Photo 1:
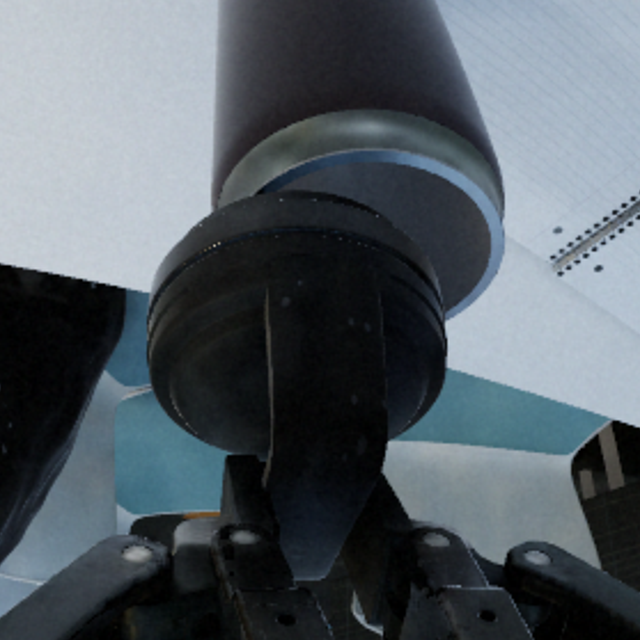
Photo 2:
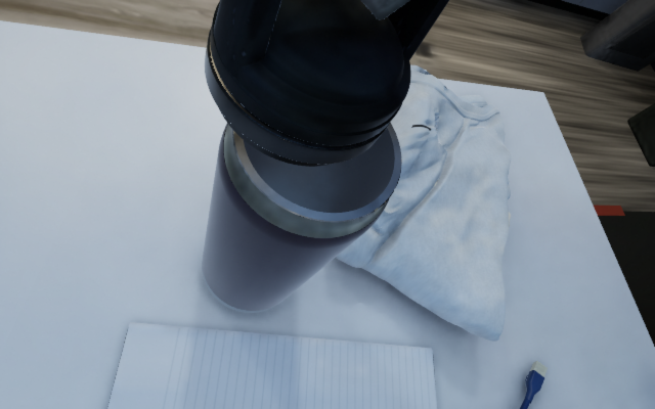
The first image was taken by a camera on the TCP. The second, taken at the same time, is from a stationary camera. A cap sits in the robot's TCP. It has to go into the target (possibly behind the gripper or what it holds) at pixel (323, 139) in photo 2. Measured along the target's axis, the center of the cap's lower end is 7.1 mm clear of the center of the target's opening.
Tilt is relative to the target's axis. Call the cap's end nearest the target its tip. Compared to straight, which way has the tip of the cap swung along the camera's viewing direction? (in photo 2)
Toward the camera
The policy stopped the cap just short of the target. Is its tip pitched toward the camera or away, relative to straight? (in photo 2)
Its tip is pitched toward the camera.
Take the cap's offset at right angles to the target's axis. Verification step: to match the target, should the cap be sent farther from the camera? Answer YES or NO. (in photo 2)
NO
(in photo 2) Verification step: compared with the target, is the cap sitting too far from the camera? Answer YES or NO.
YES
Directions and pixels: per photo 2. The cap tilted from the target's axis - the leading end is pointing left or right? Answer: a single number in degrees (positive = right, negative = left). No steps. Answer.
-2.5
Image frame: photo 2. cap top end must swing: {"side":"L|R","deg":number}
{"side":"L","deg":2.5}
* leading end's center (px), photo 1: [294, 289]
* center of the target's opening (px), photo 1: [366, 258]
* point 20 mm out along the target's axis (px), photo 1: [373, 314]
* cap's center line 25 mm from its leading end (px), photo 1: [297, 360]
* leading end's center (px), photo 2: [296, 96]
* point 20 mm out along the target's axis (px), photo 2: [339, 112]
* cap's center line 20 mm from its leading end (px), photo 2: [311, 62]
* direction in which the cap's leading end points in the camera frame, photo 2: [-0.37, 0.42, 0.83]
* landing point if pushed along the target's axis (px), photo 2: [292, 106]
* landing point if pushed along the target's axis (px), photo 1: [293, 270]
